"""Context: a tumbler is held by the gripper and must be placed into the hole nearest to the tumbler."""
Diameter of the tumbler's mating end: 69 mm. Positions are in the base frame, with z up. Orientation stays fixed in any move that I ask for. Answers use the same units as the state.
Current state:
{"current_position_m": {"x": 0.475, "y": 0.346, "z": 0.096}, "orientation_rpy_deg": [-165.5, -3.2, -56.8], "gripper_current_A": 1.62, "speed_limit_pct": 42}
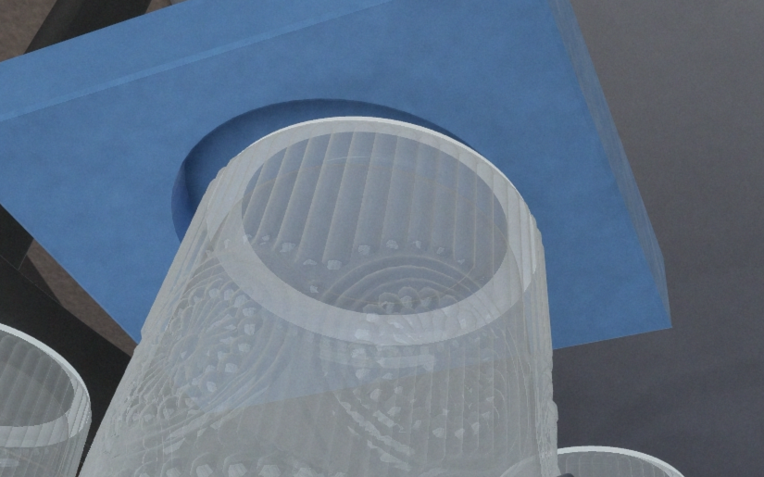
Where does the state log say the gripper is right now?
{"x": 0.475, "y": 0.346, "z": 0.096}
